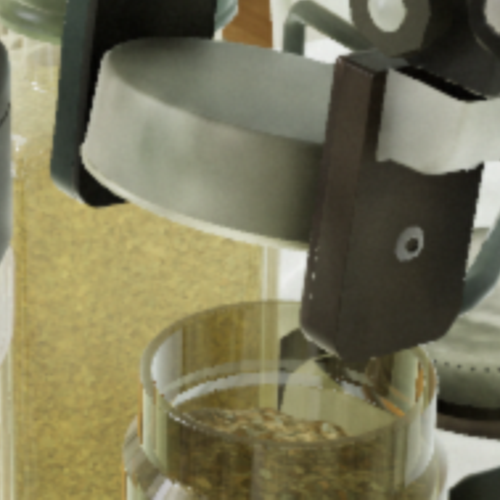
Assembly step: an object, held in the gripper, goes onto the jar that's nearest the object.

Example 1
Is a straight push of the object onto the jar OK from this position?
No. Tilt the object's rear end 10° left and 8° towards the camera, pivoting on its lower end. Shift the object 5.1 mm right and 1.2 mm towards the camera. Then guide it straight on.
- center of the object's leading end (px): (253, 188)
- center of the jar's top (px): (287, 368)
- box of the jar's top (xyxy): [138, 298, 436, 448]
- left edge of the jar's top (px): (138, 362)
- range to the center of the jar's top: 29.3 cm
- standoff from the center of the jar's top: 25.2 mm
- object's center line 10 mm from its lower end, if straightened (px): (255, 116)
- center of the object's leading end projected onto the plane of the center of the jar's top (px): (248, 362)
